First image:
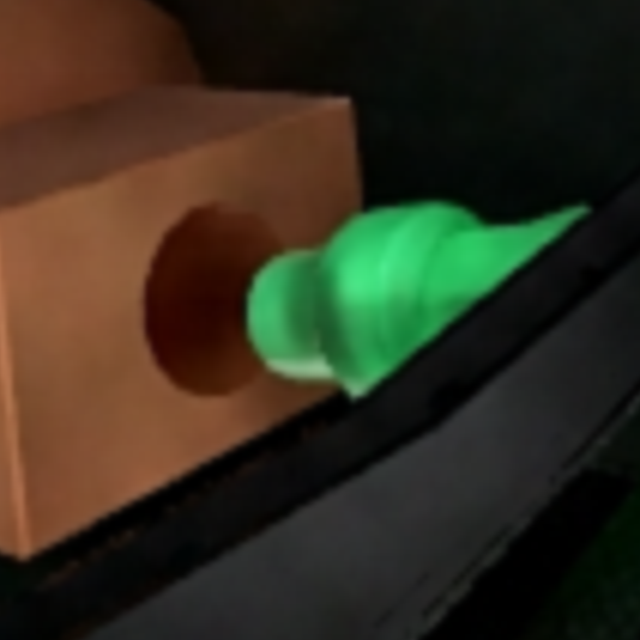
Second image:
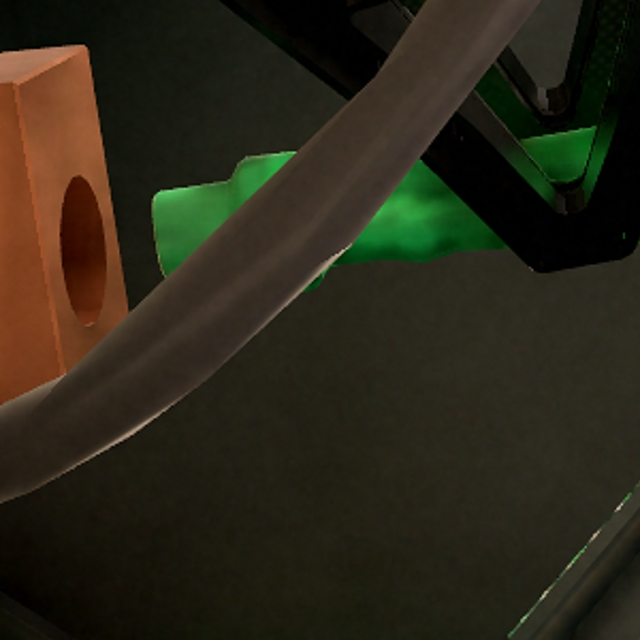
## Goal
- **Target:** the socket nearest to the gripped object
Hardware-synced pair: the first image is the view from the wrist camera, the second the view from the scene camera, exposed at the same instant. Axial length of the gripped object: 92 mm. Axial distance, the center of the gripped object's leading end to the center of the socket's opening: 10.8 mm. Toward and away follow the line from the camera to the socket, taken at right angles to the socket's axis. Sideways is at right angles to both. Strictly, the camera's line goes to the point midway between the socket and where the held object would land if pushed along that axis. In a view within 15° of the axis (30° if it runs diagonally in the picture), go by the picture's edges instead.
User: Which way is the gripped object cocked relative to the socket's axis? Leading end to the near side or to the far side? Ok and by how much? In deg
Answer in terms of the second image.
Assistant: Near side, 10 degrees
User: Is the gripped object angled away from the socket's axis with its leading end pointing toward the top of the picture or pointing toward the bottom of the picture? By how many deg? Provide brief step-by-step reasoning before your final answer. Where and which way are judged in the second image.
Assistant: Leading end at (159, 237)
30 mm back along its center line: (379, 209)
If it were straight, that would be at (375, 218)
The difference has a component of 9.2 px toward the top of the picture
At about 7.45 px/mm, that's 9.2 / 7.45 = 1.2 mm
Its back end leans asin(1.2 / 30) = 2° that way, so its leading end points toward the bottom of the picture
Final answer: Down, 2 degrees
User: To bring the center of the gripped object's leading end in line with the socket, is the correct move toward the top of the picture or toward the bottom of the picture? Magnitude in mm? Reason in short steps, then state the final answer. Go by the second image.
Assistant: Leading end at (159, 237), socket at (83, 250)
Gap along the axis ≈ 10.8 mm
Pushed straight in, it lands at (83, 244)
Its miss has a component of 6.9 px toward the top of the picture
Scale that way ≈ 7.37 px/mm
Offset = 6.9 / 7.37 = 0.9 mm
Final answer: Down, 0.9 mm
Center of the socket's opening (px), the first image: (220, 298)
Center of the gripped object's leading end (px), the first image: (291, 315)
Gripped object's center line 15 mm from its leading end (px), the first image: (408, 310)
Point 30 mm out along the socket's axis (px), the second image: (298, 232)
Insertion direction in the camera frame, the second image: [-0.98, 0.08, 0.16]
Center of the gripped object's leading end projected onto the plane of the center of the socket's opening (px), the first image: (213, 299)
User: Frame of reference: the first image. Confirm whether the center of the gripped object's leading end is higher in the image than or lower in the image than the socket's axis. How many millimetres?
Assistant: Lower, 0.3 mm
